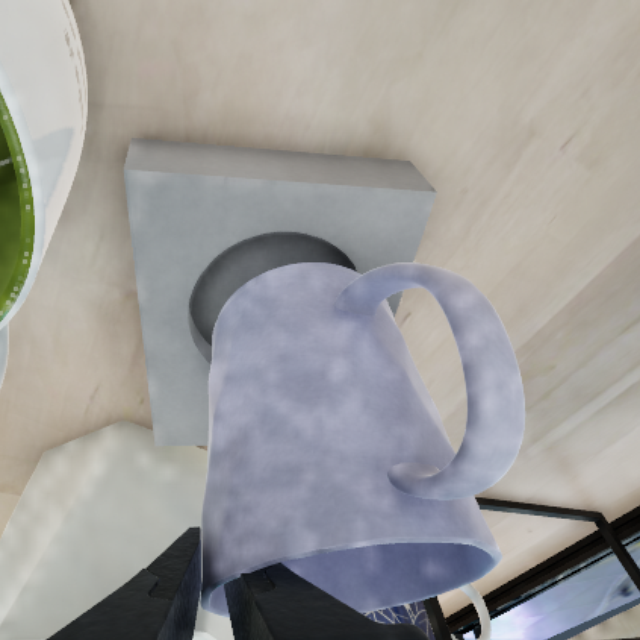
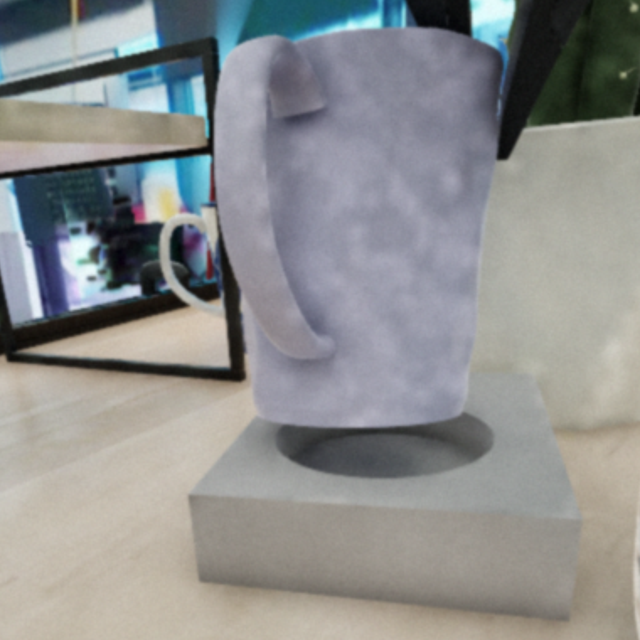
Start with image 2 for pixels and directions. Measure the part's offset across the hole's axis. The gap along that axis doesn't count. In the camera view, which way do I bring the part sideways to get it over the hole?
To the right
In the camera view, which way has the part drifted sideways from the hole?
To the left
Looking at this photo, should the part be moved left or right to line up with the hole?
It should be moved right.
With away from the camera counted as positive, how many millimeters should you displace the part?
-2 mm
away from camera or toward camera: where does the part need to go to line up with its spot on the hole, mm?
toward camera, 2 mm
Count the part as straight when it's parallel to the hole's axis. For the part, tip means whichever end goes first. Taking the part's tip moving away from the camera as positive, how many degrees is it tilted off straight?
-11°
